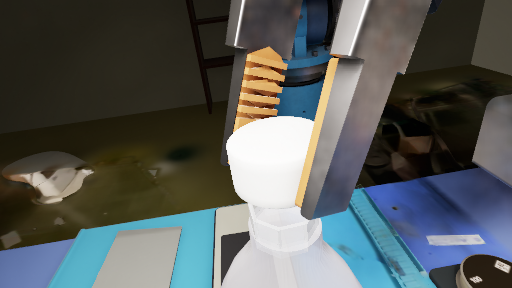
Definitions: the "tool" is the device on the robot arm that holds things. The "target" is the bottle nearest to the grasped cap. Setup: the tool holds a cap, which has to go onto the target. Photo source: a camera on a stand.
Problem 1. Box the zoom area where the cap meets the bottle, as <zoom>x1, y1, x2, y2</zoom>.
<zoom>180, 108, 360, 288</zoom>
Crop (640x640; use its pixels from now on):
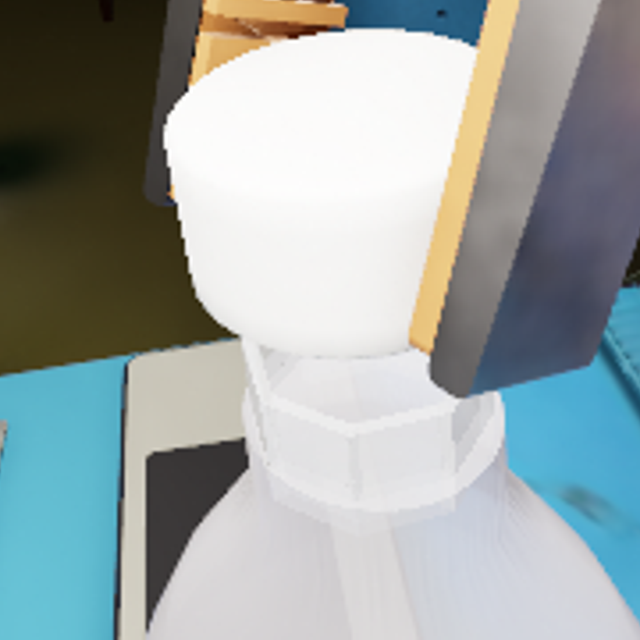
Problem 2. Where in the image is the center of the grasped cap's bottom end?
[357, 255]
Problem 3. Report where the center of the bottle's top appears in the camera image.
[364, 343]
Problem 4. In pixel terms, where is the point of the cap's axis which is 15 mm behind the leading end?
[342, 108]
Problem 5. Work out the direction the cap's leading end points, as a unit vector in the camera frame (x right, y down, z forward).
[0.13, 0.88, 0.46]
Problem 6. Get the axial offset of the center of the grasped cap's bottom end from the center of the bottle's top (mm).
12 mm
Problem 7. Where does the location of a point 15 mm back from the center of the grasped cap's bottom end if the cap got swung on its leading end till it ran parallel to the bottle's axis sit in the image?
[344, 108]
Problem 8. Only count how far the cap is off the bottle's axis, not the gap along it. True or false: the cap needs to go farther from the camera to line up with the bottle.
True
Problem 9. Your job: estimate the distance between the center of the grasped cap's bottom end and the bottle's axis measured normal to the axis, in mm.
3 mm
